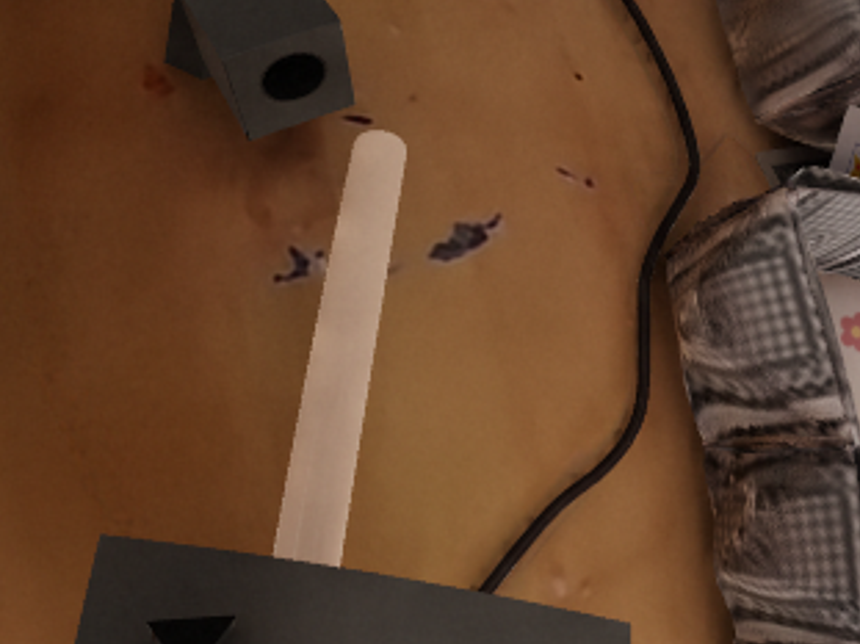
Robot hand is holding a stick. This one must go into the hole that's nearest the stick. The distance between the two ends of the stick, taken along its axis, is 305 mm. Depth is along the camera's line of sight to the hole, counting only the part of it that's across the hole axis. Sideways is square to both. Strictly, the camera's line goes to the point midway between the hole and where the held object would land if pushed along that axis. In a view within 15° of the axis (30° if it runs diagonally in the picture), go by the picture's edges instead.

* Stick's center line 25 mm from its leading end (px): [368, 231]
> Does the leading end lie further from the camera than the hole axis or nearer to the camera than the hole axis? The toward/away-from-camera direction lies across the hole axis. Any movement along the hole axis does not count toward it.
Further
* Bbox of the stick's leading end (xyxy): [353, 129, 406, 165]
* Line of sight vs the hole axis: 42 degrees
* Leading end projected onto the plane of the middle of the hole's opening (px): [328, 71]
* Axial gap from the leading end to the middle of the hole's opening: 29.4 mm
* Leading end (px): [380, 147]
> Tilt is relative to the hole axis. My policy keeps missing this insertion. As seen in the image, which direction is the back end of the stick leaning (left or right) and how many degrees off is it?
Left, 25 degrees
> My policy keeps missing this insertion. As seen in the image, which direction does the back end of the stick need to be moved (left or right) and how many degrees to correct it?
Right, 25 degrees
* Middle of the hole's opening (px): [294, 77]
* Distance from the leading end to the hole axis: 8.0 mm
